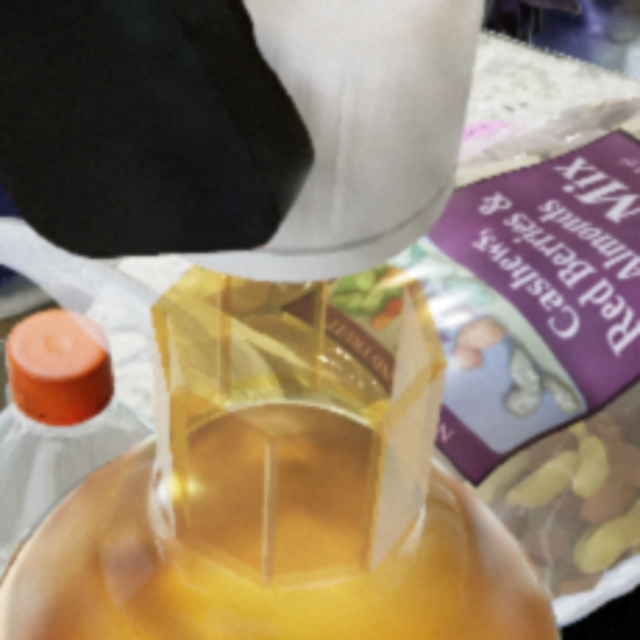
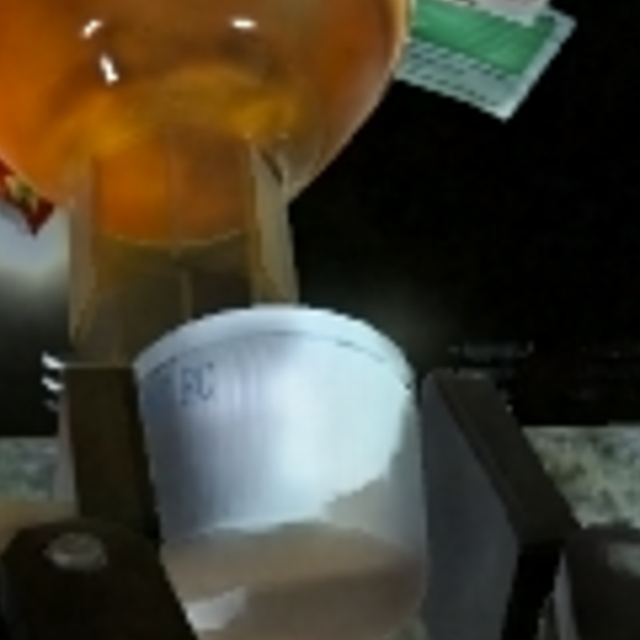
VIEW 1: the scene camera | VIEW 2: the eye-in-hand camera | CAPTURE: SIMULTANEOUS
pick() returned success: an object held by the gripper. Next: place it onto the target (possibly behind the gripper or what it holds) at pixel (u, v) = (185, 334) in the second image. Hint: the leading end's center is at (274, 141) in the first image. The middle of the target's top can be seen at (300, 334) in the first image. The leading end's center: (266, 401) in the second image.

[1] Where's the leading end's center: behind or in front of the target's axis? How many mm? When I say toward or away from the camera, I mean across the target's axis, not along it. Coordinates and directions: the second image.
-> In front, 4.2 mm

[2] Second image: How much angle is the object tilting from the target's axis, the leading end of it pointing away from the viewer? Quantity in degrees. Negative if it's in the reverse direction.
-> -1

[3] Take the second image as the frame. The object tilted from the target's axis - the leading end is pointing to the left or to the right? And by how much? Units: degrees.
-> Right, 2°

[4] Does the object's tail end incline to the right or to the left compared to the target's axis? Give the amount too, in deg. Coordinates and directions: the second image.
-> Left, 2°

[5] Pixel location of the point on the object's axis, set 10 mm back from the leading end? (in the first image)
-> (280, 45)

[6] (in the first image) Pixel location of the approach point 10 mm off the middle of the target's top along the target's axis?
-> (305, 250)

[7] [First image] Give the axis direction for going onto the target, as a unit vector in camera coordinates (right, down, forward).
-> [-0.17, 0.58, 0.80]

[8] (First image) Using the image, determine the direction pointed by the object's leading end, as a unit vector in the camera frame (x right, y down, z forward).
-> [-0.20, 0.54, 0.82]

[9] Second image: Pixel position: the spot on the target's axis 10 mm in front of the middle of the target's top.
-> (191, 405)

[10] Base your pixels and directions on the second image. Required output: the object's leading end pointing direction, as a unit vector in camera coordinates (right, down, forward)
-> [0.04, -0.82, 0.57]

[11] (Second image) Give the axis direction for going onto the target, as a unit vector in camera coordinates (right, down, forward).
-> [0.00, -0.80, 0.59]

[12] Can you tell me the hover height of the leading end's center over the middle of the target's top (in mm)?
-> 13.7 mm

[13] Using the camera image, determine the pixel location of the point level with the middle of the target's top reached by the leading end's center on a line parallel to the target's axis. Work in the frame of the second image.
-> (254, 302)

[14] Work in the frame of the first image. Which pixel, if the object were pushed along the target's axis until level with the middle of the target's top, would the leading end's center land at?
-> (270, 261)
